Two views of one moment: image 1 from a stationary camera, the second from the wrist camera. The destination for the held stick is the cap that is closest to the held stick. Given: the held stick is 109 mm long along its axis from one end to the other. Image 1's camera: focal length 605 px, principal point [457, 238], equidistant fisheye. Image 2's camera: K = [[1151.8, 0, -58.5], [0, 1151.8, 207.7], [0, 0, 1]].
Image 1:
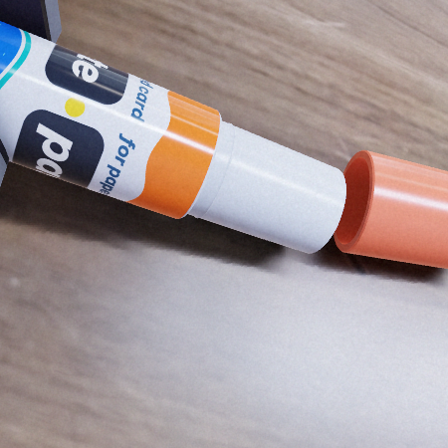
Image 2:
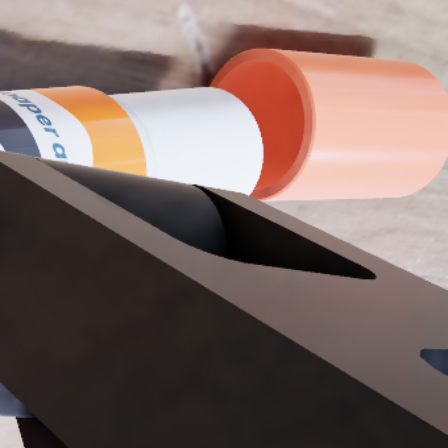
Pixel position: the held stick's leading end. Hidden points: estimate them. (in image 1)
[321, 210]
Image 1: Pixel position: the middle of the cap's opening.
[351, 200]
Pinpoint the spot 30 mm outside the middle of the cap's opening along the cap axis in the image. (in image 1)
[229, 175]
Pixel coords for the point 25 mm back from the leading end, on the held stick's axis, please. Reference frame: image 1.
[224, 174]
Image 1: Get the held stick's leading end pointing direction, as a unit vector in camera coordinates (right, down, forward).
[0.72, 0.28, 0.64]
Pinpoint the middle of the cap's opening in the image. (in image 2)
[253, 125]
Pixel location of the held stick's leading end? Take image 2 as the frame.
[207, 150]
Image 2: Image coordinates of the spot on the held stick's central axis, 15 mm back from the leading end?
[151, 159]
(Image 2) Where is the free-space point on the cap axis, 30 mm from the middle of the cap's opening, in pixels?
[111, 120]
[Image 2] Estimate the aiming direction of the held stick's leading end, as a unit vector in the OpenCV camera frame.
[0.73, -0.12, 0.67]
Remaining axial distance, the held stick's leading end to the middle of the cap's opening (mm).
8 mm
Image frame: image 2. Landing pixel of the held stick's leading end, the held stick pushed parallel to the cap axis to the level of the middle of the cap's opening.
[242, 151]
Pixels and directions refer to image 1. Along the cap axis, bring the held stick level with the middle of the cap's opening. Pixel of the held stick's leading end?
[352, 216]
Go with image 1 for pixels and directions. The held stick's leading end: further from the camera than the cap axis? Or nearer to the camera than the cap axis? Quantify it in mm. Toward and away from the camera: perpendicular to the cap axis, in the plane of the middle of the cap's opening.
3 mm nearer
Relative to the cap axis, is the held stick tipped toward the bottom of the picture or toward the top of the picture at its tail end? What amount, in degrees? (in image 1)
8° up
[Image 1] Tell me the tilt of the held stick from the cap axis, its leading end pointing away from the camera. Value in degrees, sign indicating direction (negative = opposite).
9
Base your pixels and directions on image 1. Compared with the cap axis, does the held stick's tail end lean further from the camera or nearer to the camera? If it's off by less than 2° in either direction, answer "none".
nearer
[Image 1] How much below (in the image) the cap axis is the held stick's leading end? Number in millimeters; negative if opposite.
4
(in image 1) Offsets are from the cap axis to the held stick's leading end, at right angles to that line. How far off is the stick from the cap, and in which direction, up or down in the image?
4 mm down
